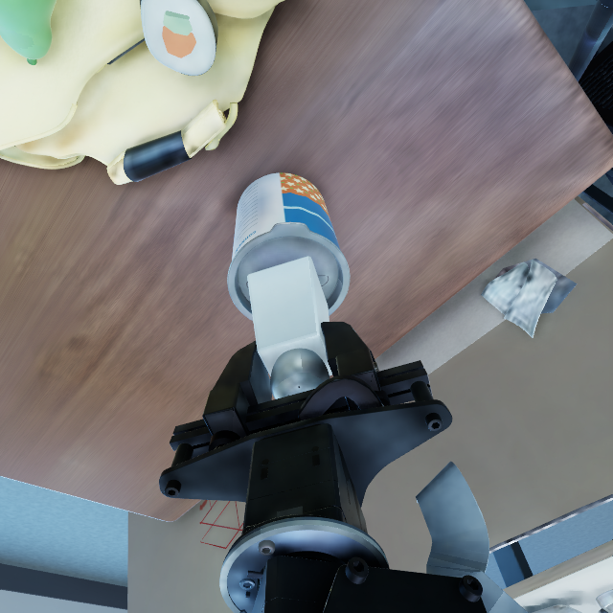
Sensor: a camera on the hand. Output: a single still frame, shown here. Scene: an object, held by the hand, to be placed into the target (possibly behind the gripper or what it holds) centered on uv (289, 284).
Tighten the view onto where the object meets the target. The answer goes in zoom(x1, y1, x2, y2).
zoom(140, 180, 400, 440)
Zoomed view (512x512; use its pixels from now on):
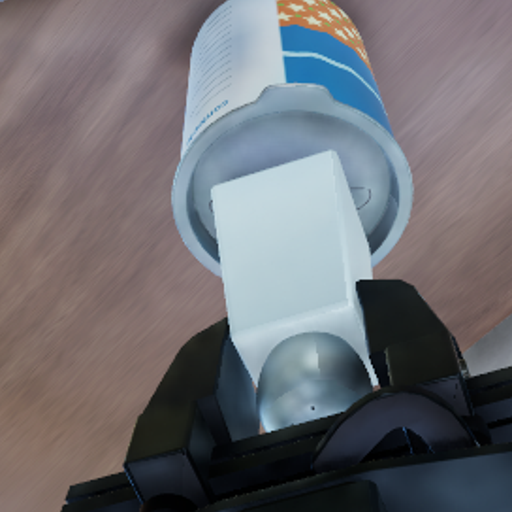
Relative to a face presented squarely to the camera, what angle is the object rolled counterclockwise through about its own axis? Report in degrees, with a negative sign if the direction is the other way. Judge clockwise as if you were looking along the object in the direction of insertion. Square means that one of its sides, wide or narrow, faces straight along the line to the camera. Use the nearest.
+12
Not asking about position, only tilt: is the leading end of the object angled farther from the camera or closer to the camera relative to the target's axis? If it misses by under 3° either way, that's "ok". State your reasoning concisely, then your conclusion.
If it were straight, the object would be seen about 37° from end-on
It's seen about 37° from end-on
Its back end leans 37 - 37 = 0°
Answer: ok
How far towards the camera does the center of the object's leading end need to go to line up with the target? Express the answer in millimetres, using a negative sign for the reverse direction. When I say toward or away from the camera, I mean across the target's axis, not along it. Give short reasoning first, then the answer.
Leading end at (292, 217), target at (294, 205)
Gap along the axis ≈ 2.1 mm
Pushed straight in, it lands at (292, 213)
Its miss has a component of 7.7 px farther from the camera
Scale that way ≈ 2.93 px/mm
Offset = 7.7 / 2.93 = 2.6 mm
Answer: +2.6
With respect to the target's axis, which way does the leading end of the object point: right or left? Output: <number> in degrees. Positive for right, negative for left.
-1
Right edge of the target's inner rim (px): (399, 196)
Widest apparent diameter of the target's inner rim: 211 px
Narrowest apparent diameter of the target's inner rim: 172 px
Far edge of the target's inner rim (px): (301, 285)
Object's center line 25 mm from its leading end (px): (300, 276)
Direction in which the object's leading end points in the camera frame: [-0.10, -0.62, 0.78]
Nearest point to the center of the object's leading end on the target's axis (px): (294, 210)
